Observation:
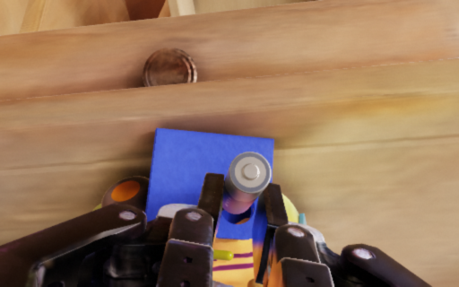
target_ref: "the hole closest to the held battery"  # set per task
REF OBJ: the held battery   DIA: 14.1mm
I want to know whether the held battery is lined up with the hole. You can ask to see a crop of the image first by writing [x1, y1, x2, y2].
[180, 150, 280, 250]
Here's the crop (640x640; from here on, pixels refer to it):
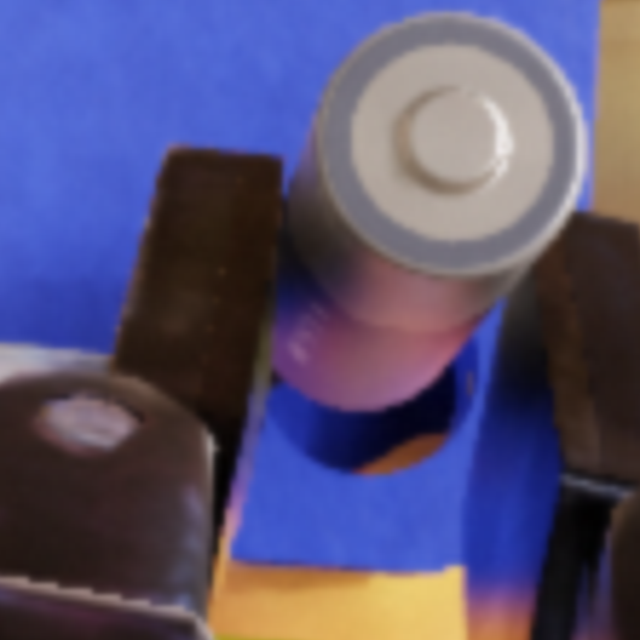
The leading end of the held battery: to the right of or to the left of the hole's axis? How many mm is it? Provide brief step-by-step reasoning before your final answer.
Leading end at (356, 306), hole at (367, 363)
Gap along the axis ≈ 15.3 mm
Pushed straight in, it lands at (336, 341)
Its miss has a component of 31.0 px left
Scale that way ≈ 13.91 px/mm
Offset = 31.0 / 13.91 = 2.2 mm
=> Left, 2.2 mm
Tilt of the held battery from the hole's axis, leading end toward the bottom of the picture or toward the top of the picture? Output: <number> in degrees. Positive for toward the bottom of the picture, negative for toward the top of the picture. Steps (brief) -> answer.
Leading end at (356, 306)
50 mm back along its center line: (453, 138)
If it were straight, that would be at (449, 145)
The difference has a component of 7.3 px toward the top of the picture
At about 19.19 px/mm, that's 7.3 / 19.19 = 0.4 mm
Its tail end leans asin(0.4 / 50) = 0° that way
=> 0
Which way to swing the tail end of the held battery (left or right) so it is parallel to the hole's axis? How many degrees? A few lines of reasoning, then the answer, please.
Leading end at (356, 306)
50 mm back along its center line: (453, 138)
If it were straight, that would be at (449, 145)
The difference has a component of 3.7 px right
At about 19.68 px/mm, that's 3.7 / 19.68 = 0.2 mm
Its tail end leans asin(0.2 / 50) = 0° that way
=> 0 degrees
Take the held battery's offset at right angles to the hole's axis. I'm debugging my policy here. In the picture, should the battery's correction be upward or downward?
Downward
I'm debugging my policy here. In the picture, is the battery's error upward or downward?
Upward
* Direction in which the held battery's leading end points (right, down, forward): [-0.08, 0.29, 0.95]
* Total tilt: 0 degrees
